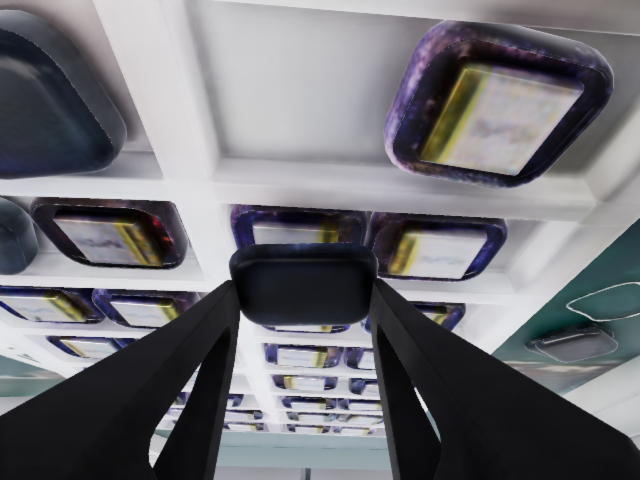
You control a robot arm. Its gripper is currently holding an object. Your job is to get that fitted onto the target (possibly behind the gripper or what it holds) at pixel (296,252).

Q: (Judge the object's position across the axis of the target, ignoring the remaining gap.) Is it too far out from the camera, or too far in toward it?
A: Too far in toward the camera, 3 mm.

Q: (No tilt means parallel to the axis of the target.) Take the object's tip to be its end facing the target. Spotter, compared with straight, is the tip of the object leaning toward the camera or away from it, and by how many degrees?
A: Away from the camera, 11°

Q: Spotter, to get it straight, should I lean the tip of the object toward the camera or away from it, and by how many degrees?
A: Toward the camera, 11°

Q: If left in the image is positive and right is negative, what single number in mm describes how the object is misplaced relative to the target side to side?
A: -4 mm

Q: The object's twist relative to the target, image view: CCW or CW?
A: CCW

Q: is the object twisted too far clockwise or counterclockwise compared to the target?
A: counterclockwise

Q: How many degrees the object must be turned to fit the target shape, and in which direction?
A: 4° clockwise
